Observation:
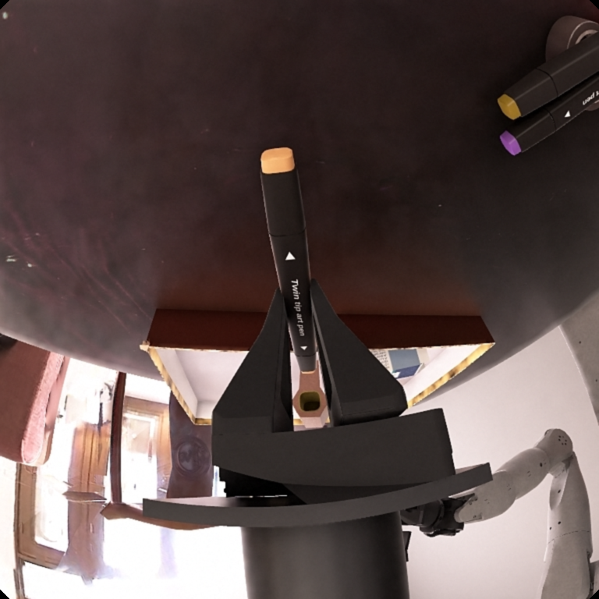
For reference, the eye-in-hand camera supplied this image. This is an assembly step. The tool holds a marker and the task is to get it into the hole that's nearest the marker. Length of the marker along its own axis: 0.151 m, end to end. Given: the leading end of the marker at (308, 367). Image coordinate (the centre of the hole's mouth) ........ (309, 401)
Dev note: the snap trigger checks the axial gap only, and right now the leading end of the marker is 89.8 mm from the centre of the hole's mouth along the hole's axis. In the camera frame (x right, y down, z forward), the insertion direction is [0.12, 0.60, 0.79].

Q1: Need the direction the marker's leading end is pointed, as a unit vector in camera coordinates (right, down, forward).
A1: [0.09, 0.64, 0.76]
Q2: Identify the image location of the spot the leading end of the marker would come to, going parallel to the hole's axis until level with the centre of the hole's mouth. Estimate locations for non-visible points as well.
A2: (316, 402)
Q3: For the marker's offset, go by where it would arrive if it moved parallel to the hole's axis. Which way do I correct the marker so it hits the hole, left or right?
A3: left
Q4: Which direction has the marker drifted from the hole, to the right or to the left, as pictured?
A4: It has drifted to the right.
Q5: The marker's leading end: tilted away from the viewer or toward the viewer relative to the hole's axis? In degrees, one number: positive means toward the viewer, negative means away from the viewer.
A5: 2.6
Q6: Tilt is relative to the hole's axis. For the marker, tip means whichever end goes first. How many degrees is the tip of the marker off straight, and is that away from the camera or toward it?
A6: 2.6°, toward the camera
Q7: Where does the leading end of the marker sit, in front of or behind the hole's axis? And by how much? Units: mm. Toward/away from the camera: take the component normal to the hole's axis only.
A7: 3.0 mm in front
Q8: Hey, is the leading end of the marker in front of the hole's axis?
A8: yes
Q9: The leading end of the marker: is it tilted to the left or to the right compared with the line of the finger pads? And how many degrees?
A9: 0.6 degrees right
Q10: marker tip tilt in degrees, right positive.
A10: -2.6
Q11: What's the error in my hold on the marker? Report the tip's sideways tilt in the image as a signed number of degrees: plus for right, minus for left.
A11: -2.6°
